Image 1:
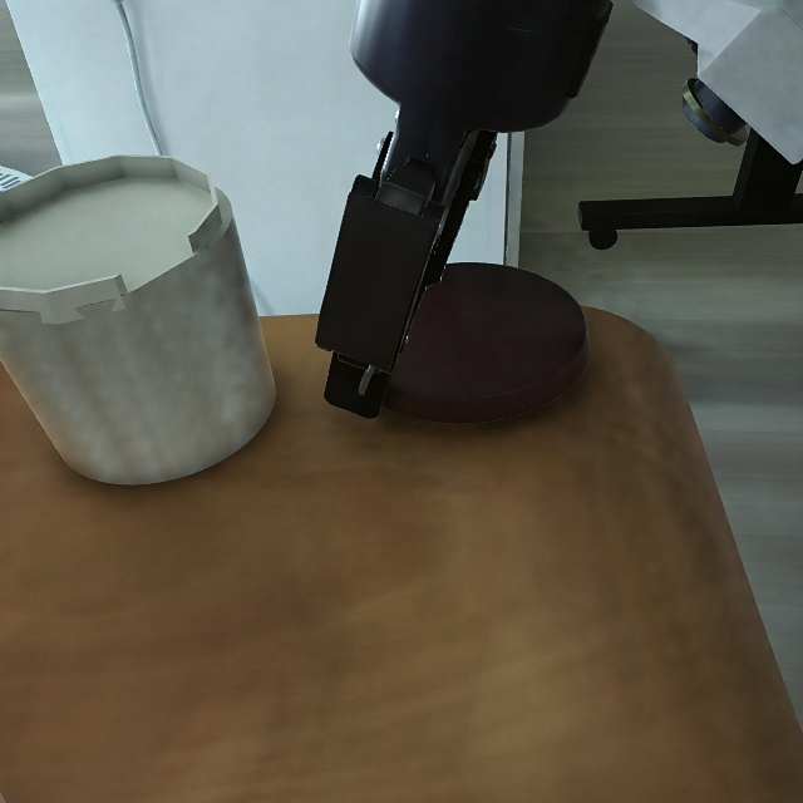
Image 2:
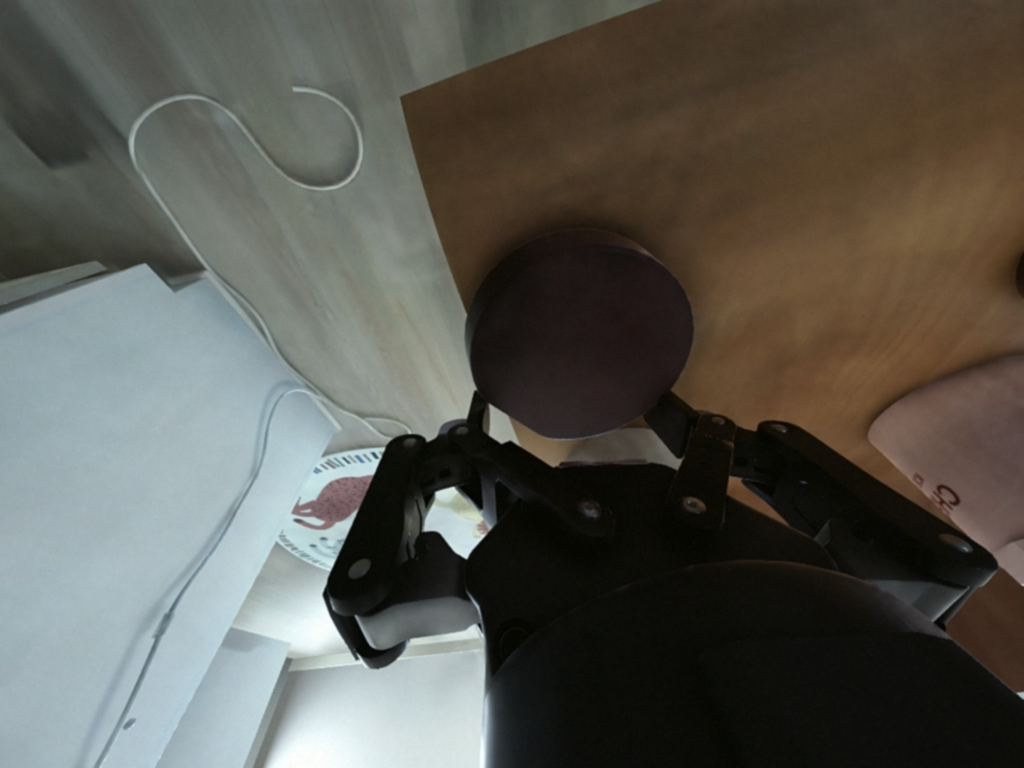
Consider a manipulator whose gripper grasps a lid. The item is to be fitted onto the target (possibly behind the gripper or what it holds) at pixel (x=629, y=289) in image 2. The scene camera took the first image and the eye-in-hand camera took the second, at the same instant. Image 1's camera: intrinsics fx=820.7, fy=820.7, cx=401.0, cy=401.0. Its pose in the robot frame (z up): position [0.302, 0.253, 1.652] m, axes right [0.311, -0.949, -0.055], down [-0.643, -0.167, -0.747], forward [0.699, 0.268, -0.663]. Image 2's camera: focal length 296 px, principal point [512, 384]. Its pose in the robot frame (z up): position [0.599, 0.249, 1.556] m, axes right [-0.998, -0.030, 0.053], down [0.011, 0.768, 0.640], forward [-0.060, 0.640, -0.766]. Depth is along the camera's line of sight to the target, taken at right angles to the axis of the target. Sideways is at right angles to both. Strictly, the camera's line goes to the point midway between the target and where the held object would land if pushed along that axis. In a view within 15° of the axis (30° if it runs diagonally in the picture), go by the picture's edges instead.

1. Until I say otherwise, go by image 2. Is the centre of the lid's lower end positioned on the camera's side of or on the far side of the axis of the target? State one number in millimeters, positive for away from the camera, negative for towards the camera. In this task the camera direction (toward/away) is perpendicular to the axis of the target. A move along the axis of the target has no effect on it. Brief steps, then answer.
Image 2: leading end at [567, 345], target at [629, 289]
Image 1: leading end at [466, 349], target at [514, 403]
Let g be the gap along the axis, d the offset away from image 2's camera, and s the offset to the right in image 2
s ≈ -34.8 mm
In image 2 it looks 0.3 mm out along the axis: 0.53 g + 0.82 d + 0.19 s = 0.3
In image 1 it looks 21.8 mm out along the axis: 0.75 g - 0.3 d - 0.6 s = 21.8
Solving: g = 3.7 mm, d = 6.1 mm
Answer: +6.1
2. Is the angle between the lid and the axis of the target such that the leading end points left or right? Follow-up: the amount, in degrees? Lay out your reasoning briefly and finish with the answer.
Leading end at [567, 345]
10 mm back along its center line: [571, 358]
If it were straight, that would be at [571, 357]
The difference has a component of 0.5 px left
At about 2.29 px/mm, that's 0.5 / 2.29 = 0.2 mm
Its tail end leans asin(0.2 / 10) = 1° that way, so its leading end points right
Answer: Right, 1°
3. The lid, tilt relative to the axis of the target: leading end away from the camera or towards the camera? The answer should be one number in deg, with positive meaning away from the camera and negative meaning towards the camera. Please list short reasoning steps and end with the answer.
If it were straight, the lid would be seen about 35° from end-on
It's seen about 37° from end-on
Its tail end leans 37 - 35 = 2° away from the camera, so its leading end points towards the camera
Answer: -2
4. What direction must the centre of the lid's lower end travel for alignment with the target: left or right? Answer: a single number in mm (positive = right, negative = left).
+34.8
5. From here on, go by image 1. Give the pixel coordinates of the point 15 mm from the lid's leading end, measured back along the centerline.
[464, 320]
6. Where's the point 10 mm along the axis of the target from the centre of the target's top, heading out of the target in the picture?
[515, 384]
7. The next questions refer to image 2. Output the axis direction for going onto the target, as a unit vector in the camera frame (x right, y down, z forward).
[-0.05, -0.64, 0.77]
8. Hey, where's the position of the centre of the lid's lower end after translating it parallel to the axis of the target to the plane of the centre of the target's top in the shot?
[565, 341]
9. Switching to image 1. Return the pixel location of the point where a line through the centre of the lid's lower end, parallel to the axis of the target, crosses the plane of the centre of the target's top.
[466, 356]
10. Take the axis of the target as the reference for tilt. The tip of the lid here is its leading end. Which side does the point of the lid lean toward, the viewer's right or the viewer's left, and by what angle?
The viewer's right, 2°
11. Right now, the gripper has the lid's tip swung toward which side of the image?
Right
